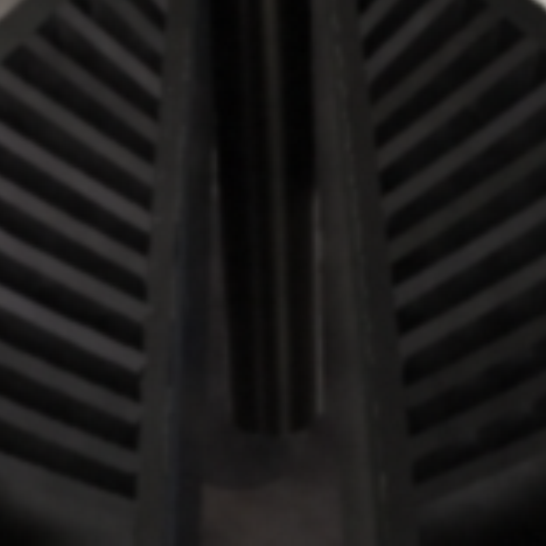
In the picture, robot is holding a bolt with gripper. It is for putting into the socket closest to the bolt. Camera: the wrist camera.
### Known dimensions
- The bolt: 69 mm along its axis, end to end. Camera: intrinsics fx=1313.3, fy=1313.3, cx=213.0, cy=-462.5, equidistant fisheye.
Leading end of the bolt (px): (274, 414)
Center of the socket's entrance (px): (236, 429)
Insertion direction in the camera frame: [-0.01, 0.93, 0.37]
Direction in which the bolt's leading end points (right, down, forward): [0.04, 1.00, -0.06]
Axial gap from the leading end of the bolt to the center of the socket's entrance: 4 mm
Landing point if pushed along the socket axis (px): (273, 432)

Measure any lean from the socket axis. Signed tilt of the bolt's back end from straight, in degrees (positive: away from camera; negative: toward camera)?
+25°

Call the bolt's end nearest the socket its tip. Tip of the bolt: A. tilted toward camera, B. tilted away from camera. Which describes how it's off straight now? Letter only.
A

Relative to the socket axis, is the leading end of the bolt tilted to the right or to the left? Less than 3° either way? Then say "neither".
Right

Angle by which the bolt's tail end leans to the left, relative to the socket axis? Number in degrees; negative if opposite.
+5

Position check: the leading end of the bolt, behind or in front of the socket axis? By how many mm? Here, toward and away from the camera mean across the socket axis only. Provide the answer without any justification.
0 mm
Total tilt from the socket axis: 25°
